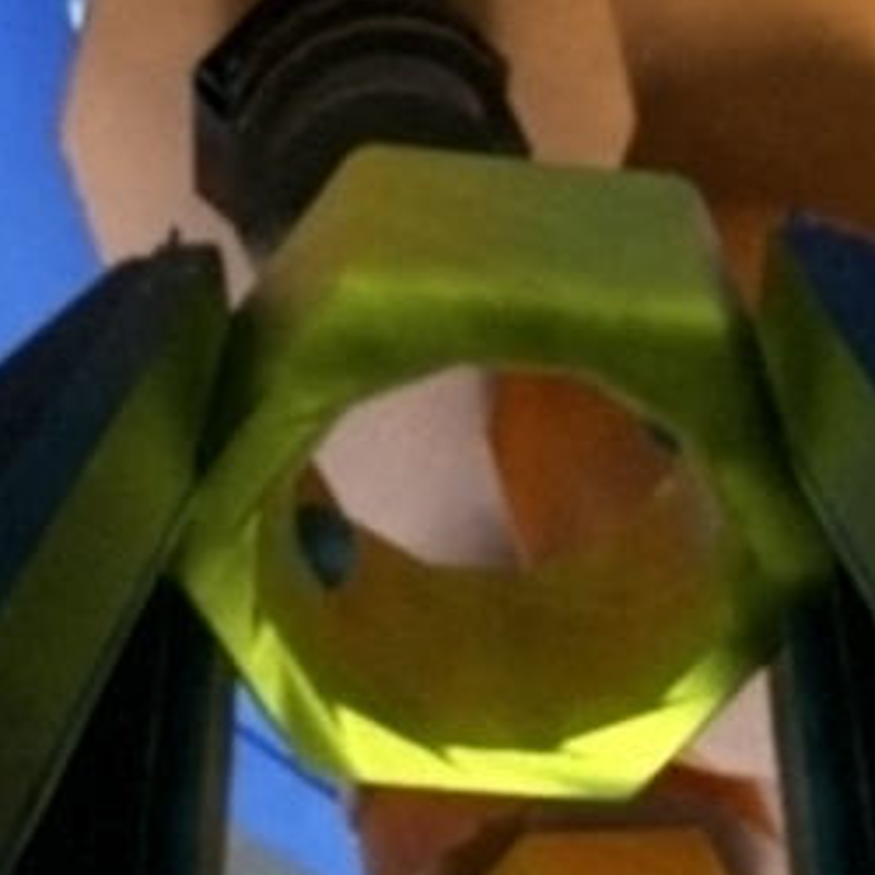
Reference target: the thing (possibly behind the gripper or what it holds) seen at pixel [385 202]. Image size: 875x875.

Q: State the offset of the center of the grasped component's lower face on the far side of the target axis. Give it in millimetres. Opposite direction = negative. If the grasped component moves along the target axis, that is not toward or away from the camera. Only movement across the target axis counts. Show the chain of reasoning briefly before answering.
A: Leading end at (494, 402), target at (385, 202)
Gap along the axis ≈ 20.4 mm
Pushed straight on, it lands at (445, 253)
Its miss has a component of 65.9 px farther from the camera
Scale that way ≈ 14.03 px/mm
Offset = 65.9 / 14.03 = 4.7 mm
So: 4.7

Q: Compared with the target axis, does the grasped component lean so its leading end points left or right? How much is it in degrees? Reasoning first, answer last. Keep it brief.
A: Leading end at (494, 402)
10 mm back along its center line: (496, 502)
If it were straight, that would be at (525, 497)
The difference has a component of 29.8 px left
At about 19.7 px/mm, that's 29.8 / 19.7 = 1.5 mm
Its tail end leans asin(1.5 / 10) = 9° that way, so its leading end points right
So: right, 9°
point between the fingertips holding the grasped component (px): (494, 340)
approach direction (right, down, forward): [-0.21, -0.39, 0.90]
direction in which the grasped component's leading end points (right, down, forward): [-0.06, -0.41, 0.91]
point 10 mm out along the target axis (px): (402, 266)
